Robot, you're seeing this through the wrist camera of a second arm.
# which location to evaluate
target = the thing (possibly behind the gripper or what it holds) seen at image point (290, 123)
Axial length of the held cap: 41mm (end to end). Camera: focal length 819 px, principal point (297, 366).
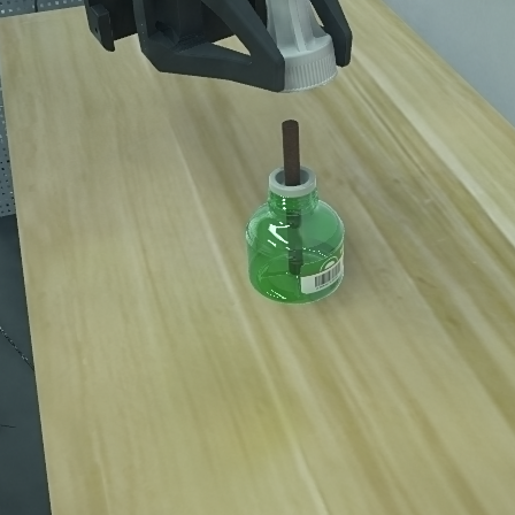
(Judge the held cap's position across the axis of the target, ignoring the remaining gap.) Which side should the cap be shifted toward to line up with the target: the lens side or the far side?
the far side

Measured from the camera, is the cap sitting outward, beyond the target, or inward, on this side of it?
Inward

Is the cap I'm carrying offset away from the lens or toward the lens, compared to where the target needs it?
It's offset toward the lens.

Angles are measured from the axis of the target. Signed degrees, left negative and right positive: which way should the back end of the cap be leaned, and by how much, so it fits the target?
+8°

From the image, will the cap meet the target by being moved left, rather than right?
Yes

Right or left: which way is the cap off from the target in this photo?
It's off to the right.

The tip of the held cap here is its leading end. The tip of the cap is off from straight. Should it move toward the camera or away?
away

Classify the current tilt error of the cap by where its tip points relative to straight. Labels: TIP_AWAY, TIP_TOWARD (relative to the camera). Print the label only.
TIP_TOWARD
